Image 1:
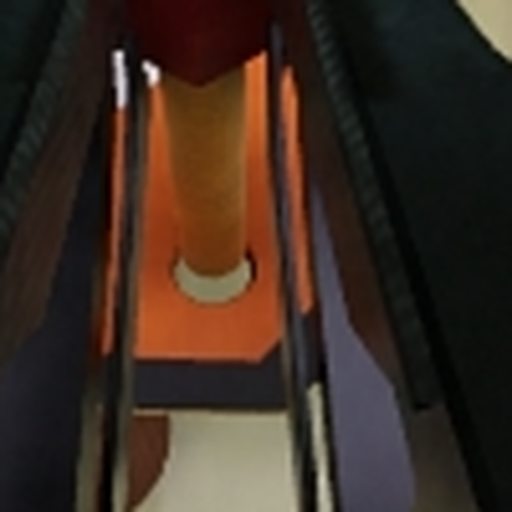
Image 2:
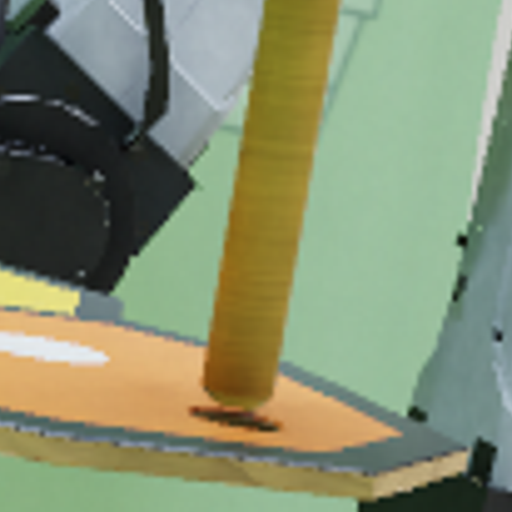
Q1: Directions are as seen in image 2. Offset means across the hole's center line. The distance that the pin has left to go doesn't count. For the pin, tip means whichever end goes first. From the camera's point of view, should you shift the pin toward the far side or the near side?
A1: The near side
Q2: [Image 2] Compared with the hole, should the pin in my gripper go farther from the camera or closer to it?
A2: It should go closer to the camera.
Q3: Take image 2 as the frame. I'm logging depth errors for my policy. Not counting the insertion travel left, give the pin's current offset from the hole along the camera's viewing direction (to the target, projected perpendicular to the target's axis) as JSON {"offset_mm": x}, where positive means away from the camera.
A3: {"offset_mm": 2}
